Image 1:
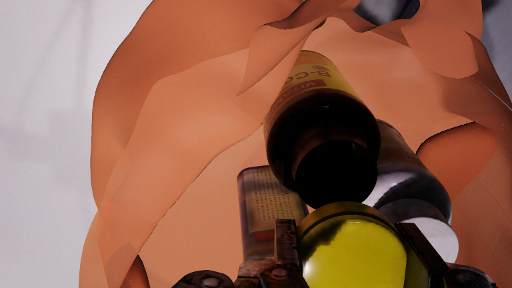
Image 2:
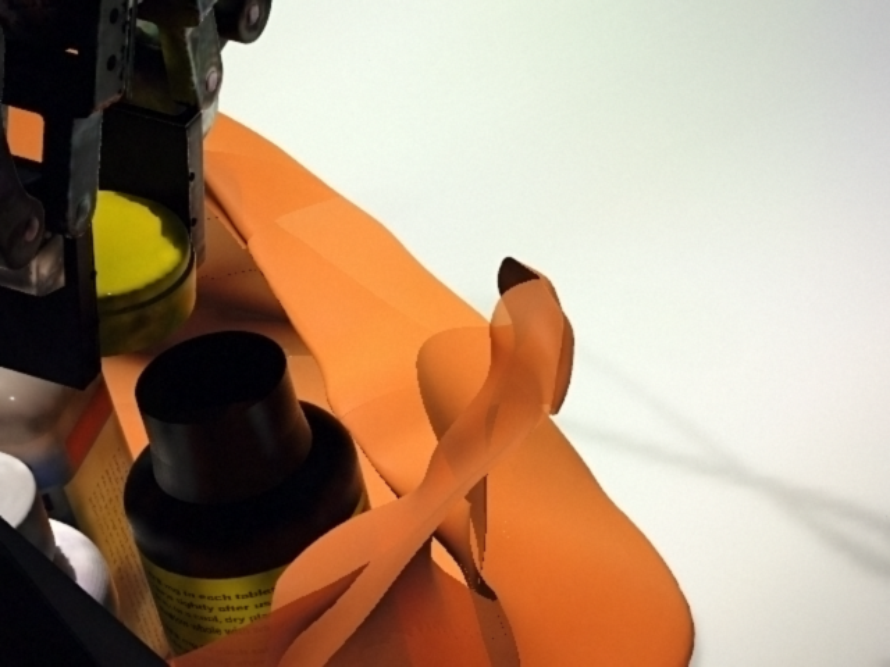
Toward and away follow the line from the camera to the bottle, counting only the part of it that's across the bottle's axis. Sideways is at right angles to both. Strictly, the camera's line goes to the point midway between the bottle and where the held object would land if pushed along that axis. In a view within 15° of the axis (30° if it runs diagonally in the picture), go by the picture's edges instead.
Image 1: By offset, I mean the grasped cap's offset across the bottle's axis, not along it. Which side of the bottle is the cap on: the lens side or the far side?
the far side

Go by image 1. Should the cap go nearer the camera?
Yes

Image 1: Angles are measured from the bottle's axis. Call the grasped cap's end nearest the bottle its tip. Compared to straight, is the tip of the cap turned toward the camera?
No

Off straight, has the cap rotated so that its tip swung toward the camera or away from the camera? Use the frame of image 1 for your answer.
Away from the camera

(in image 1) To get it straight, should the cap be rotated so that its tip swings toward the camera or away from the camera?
Toward the camera

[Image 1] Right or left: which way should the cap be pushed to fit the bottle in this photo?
It should be pushed to the right.

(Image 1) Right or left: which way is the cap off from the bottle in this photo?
It's off to the left.
